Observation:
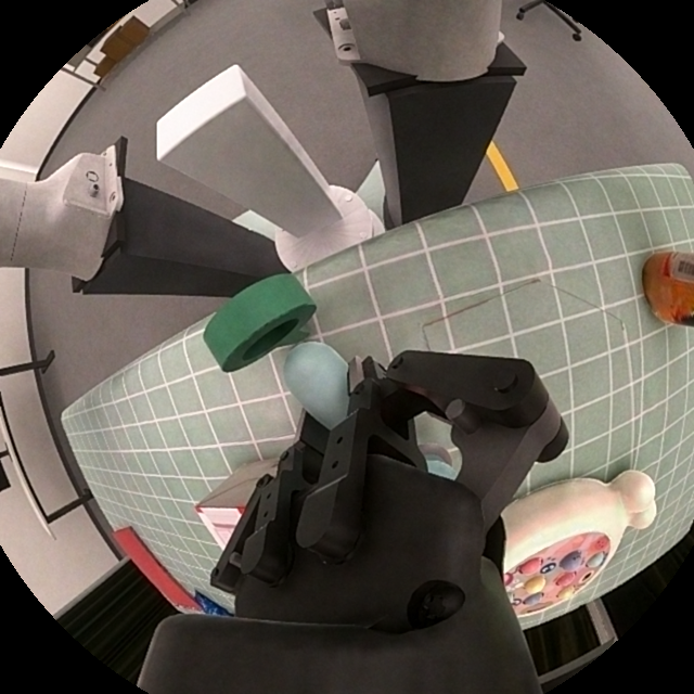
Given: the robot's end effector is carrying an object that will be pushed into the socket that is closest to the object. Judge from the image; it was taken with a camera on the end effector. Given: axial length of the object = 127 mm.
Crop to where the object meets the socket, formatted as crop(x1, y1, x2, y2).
crop(230, 270, 410, 450)
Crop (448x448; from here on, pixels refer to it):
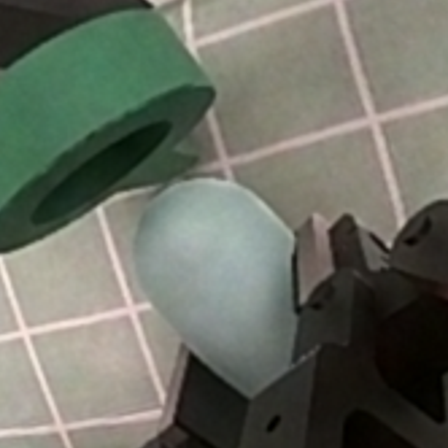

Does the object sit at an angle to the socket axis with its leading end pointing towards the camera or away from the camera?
away
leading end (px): (156, 197)
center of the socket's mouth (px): (102, 174)
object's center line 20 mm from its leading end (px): (219, 269)
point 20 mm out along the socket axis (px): (156, 250)
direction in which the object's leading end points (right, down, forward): [-0.67, -0.74, 0.09]
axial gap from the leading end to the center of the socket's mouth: 11.0 mm
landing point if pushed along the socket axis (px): (127, 155)
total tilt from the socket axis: 7 degrees
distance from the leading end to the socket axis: 6.7 mm
